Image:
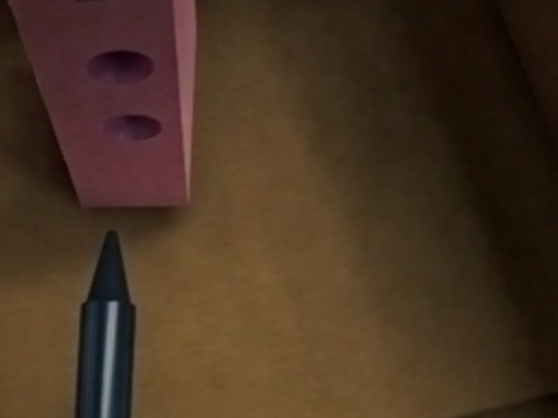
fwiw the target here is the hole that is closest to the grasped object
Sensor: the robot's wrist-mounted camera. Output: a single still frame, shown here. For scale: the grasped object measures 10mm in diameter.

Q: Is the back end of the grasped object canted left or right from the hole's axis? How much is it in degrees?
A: 0°
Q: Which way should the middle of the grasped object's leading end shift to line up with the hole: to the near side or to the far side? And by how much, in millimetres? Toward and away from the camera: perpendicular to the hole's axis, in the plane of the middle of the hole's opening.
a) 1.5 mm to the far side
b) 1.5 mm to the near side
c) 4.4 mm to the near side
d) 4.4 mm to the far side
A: c
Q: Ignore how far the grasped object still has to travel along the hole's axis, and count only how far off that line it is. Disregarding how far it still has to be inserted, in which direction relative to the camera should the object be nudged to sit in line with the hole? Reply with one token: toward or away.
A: toward
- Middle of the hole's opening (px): (120, 67)
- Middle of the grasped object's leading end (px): (112, 231)
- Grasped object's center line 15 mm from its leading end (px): (108, 310)
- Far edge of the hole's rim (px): (119, 84)
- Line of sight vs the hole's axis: 62°
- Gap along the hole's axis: 29.9 mm
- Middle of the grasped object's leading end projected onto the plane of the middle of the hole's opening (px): (120, 79)
